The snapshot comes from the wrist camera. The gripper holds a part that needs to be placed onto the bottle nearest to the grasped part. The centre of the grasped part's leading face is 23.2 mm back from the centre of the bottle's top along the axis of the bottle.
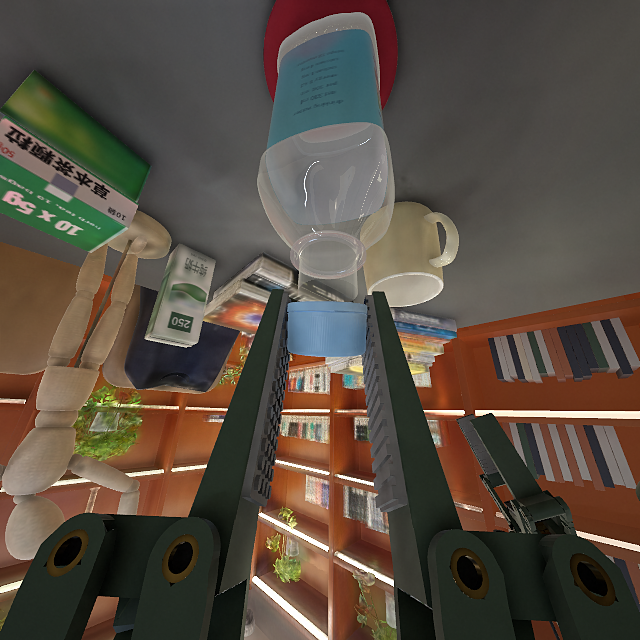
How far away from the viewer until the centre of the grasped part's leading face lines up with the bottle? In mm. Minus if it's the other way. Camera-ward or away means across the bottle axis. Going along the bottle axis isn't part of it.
2.1

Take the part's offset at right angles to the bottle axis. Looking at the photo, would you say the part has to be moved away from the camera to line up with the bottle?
Yes

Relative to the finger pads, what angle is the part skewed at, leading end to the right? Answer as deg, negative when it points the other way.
0

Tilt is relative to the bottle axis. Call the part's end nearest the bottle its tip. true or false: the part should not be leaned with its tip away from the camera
false

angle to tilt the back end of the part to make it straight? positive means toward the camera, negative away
+20°

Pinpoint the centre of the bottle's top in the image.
(328, 259)

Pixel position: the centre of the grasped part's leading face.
(327, 305)

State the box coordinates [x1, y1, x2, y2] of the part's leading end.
[287, 300, 367, 308]

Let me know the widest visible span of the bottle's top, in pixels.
76 px

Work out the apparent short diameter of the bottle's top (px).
47 px

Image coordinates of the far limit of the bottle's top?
(327, 279)

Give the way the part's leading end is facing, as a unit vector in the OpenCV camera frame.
[0.02, -1.00, 0.02]

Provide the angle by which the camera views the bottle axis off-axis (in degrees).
54 degrees

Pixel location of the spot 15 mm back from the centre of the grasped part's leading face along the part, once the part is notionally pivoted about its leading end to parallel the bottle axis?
(326, 341)

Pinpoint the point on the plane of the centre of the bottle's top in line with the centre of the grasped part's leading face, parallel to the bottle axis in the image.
(327, 256)
